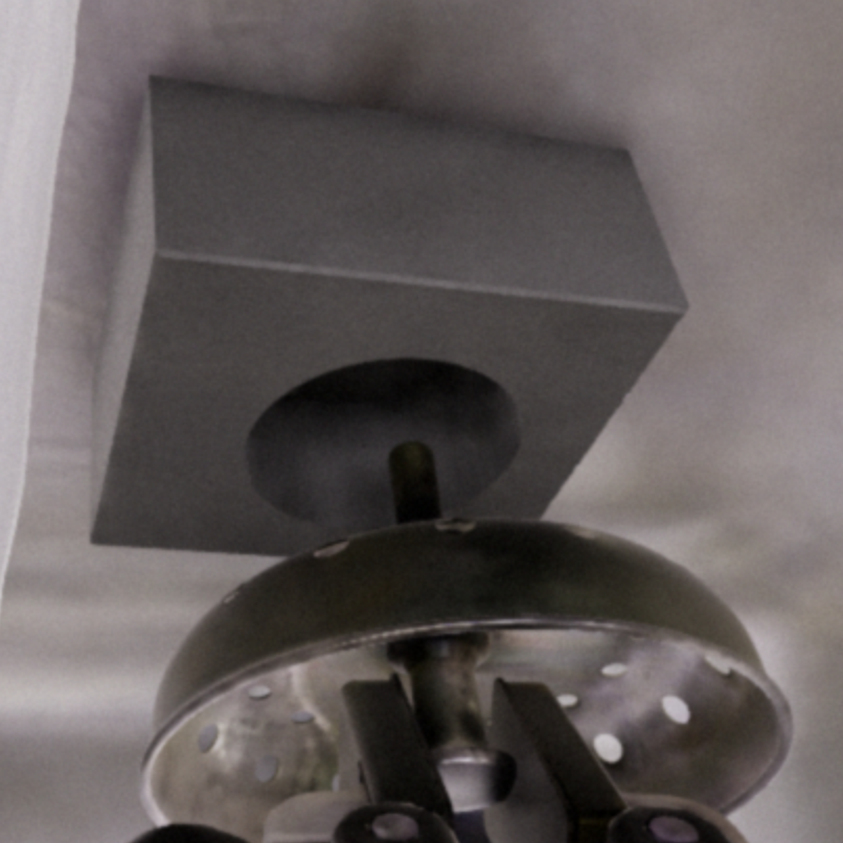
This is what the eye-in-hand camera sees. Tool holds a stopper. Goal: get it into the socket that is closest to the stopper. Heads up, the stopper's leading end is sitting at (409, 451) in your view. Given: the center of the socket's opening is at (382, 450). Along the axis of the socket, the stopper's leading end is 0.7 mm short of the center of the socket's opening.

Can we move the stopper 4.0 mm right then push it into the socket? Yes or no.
No. That move goes the wrong way. Shift the stopper 4.0 mm left. Then guide it straight in.
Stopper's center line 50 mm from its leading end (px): (455, 769)
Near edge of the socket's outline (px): (365, 362)
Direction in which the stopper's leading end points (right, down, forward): [-0.02, -0.78, 0.62]
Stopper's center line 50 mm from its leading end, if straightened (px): (468, 771)
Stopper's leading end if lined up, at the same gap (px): (382, 454)
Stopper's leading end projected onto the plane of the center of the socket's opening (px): (408, 447)
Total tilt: 2°
